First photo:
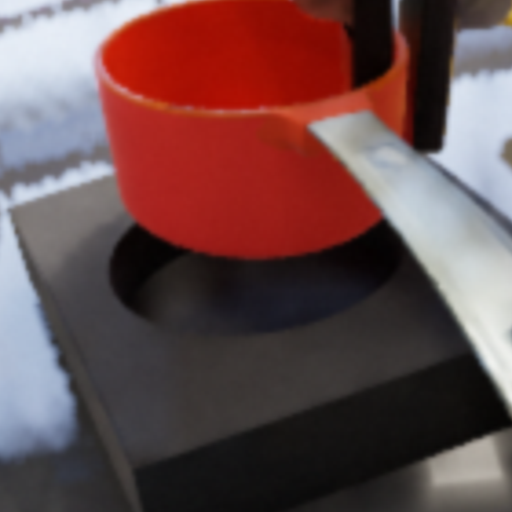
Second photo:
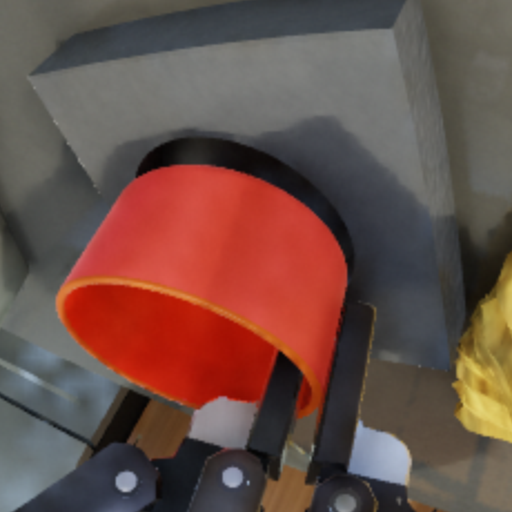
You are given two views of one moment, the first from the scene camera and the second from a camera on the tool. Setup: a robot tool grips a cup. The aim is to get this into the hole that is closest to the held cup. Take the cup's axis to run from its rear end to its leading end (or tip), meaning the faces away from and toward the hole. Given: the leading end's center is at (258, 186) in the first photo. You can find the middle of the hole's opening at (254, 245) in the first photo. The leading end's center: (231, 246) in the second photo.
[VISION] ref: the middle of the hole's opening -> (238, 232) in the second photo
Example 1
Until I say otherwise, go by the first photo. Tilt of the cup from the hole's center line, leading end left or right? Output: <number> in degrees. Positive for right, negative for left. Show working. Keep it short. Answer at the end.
Leading end at (258, 186)
30 mm back along its center line: (250, 56)
If it were straight, that would be at (234, 56)
The difference has a component of 15.1 px right
At about 5.0 px/mm, that's 15.1 / 5.0 = 3.0 mm
Its rear end leans asin(3.0 / 30) = 6° that way, so its leading end points left
So: -6
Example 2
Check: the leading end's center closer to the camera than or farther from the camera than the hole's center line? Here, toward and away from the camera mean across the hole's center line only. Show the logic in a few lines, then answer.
The first photo: leading end at (258, 186), hole at (254, 245)
The second photo: leading end at (231, 246), hole at (238, 232)
Let g be the gap along the axis, d the offset away from the first photo's camera, and s the offset to the right in the first photo
s ≈ 3.0 mm
In the first photo it looks 12.2 mm out along the axis: 0.86 g + 0.51 d = 12.2
In the second photo it looks 3.9 mm out along the axis: 0.82 g - 0.53 d - 0.21 s = 3.9
Solving: g = 10.0 mm, d = 7.0 mm
So: farther
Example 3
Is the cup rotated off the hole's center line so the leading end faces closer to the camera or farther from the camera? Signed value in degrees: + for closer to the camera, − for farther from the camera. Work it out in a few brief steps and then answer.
If it were straight, the cup would be seen about 62° from end-on
It's seen about 60° from end-on
Its rear end leans 62 - 60 = 2° closer to the camera, so its leading end points farther from the camera
So: -2
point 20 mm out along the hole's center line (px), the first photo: (240, 161)
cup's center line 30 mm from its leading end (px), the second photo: (187, 351)
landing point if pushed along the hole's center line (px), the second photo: (247, 217)
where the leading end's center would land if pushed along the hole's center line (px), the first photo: (265, 226)
